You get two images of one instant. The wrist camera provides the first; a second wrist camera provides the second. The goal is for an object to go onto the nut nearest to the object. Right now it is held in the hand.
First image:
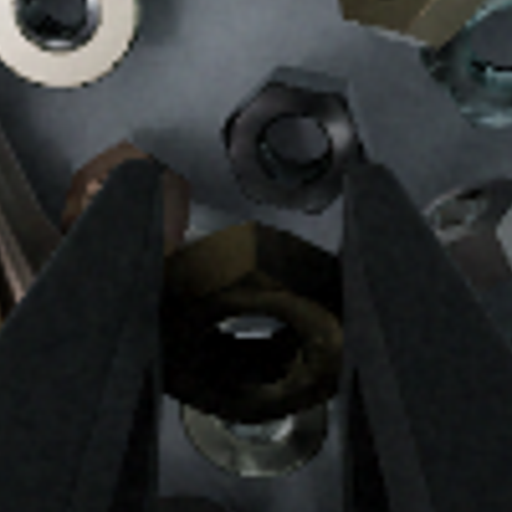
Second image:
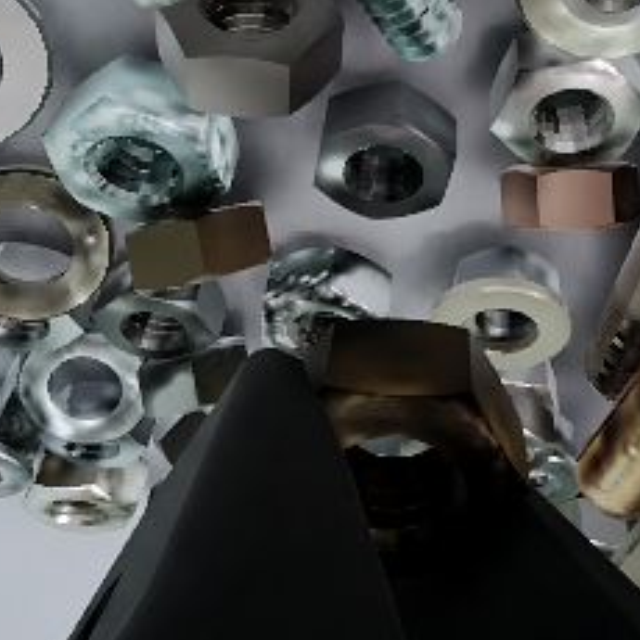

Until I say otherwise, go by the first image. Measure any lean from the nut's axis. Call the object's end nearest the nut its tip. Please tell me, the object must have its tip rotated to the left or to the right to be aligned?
To the right.

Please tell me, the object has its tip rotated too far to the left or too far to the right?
Too far to the left.

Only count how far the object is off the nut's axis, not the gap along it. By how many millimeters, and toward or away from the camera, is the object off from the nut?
4 mm away from the camera.

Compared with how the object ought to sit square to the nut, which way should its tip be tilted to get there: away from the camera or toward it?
Away from the camera
